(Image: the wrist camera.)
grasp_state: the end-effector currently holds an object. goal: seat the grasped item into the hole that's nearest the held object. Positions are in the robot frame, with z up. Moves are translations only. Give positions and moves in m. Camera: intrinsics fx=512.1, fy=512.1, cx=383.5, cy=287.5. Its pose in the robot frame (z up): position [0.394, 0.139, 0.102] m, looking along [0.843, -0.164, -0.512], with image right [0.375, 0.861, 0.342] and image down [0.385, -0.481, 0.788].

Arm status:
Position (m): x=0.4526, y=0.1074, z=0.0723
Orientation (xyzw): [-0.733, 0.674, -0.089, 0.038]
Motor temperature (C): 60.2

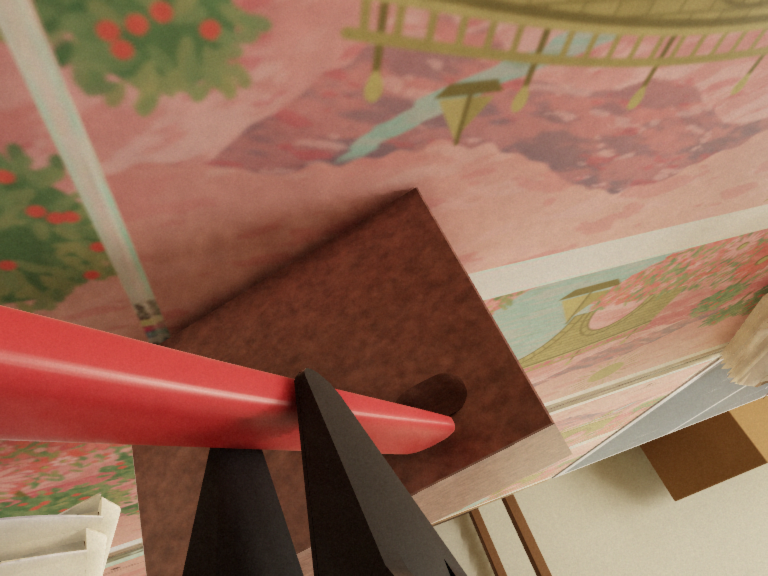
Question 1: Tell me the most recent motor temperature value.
60.2 C

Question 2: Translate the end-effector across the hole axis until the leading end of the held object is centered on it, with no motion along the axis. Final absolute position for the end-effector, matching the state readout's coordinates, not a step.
x=0.4526, y=0.1086, z=0.0629
